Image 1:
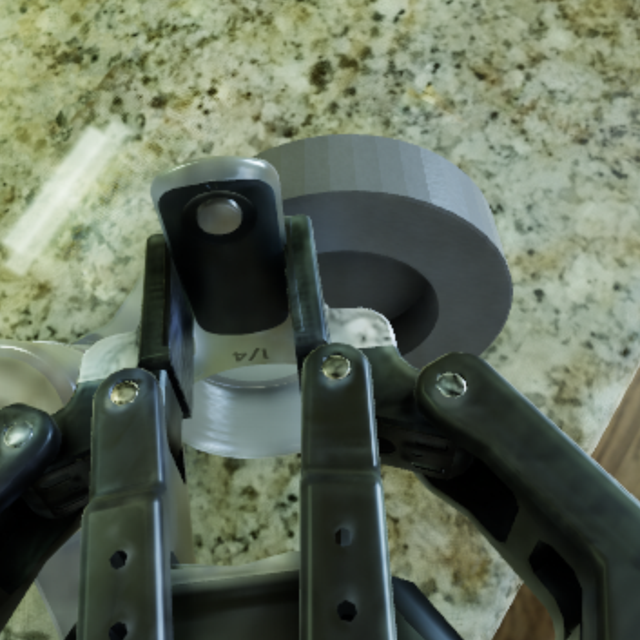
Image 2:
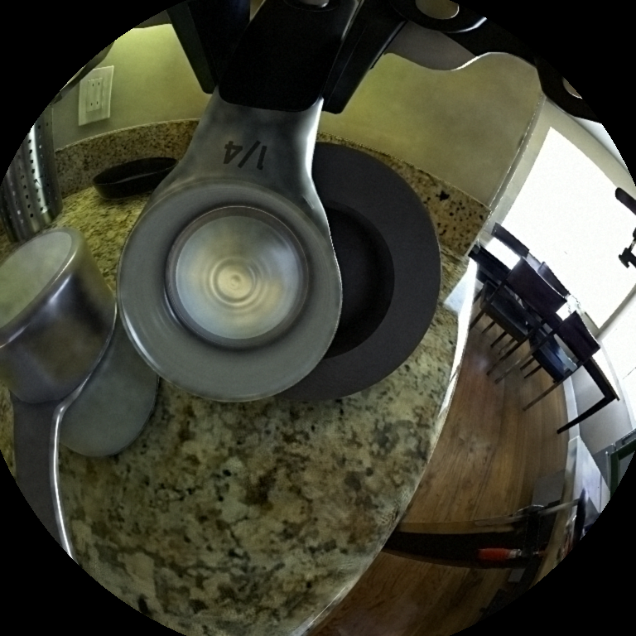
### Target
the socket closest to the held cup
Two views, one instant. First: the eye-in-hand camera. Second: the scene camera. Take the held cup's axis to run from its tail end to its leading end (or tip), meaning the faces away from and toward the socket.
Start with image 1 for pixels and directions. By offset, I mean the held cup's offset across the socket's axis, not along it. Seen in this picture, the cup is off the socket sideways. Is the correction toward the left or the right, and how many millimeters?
Toward the right, 26.8 mm

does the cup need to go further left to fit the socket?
no

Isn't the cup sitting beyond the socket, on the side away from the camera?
Yes

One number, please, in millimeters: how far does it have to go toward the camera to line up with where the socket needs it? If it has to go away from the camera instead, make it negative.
+4.4 mm

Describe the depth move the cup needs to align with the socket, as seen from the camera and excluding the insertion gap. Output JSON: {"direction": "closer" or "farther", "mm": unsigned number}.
{"direction": "closer", "mm": 4.4}

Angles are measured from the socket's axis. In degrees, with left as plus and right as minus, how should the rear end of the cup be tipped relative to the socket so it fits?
+5.9°

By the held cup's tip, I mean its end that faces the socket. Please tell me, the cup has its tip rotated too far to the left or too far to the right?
Too far to the left.

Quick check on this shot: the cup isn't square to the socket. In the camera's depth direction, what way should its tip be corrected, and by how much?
Away from the camera, 2.2°

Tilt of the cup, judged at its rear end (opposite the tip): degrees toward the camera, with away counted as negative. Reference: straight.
-2.2°
